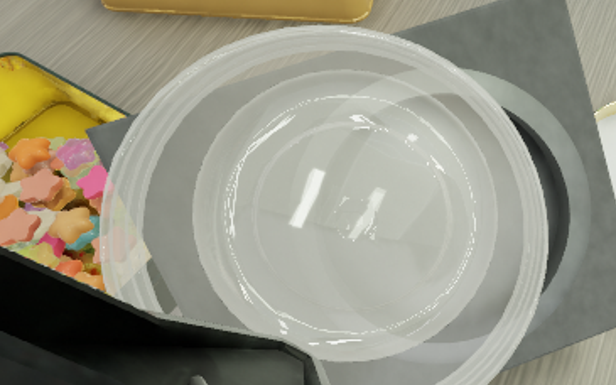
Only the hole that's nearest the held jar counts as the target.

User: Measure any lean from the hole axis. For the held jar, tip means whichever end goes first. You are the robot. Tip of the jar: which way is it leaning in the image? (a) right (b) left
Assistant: b
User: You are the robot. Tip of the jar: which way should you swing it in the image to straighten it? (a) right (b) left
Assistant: a
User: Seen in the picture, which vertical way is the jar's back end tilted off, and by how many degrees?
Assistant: Up, 4°
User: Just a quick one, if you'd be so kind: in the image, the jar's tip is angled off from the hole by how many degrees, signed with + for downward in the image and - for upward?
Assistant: +4°
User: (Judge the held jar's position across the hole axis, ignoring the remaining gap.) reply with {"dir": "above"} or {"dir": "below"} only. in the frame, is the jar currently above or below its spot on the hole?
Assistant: {"dir": "above"}
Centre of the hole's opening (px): (447, 225)
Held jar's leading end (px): (356, 218)
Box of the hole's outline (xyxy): [315, 93, 569, 342]
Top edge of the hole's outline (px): (445, 93)
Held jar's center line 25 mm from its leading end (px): (352, 230)
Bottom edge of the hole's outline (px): (449, 343)
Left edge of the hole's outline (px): (314, 230)
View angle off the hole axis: 13°
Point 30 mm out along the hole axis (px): (458, 249)
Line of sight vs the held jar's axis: 7°
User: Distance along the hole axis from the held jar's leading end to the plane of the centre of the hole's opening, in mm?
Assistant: Unclear from nearly end-on: probably 2 to 19 mm. A look from the side would help.
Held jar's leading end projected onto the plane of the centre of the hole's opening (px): (358, 211)
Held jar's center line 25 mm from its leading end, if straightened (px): (346, 238)
